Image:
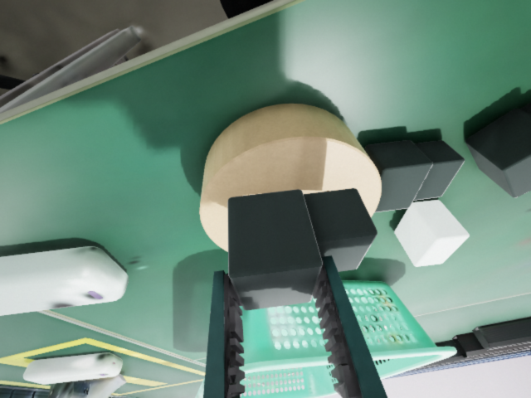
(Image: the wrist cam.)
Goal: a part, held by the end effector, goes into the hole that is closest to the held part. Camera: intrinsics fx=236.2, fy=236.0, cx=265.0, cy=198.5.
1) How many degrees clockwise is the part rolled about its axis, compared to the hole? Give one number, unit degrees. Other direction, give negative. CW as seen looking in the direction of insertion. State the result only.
-2
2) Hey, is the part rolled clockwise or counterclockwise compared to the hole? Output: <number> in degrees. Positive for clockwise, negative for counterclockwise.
-2
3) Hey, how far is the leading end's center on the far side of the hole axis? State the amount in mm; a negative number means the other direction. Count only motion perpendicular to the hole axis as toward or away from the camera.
-29
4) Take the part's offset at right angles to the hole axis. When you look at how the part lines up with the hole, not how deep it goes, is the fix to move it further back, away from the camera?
Yes
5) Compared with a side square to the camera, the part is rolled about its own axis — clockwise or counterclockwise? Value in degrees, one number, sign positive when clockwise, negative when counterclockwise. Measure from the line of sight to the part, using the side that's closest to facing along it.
9
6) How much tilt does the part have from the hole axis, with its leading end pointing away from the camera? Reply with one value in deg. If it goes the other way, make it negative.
-5
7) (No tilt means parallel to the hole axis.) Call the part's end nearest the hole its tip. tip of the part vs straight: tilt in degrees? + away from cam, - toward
-5°
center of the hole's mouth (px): (291,216)
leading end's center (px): (292,217)
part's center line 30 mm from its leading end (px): (304,270)
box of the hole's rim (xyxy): [241, 190, 341, 241]
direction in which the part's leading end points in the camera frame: [-0.11, -0.76, 0.64]
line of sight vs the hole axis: 51 degrees
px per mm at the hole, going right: 1.4
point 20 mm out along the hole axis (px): (296,239)
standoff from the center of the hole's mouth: 25 mm
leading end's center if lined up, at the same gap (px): (298,246)
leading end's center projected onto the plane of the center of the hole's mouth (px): (284,186)
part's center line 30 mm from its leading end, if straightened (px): (304,268)
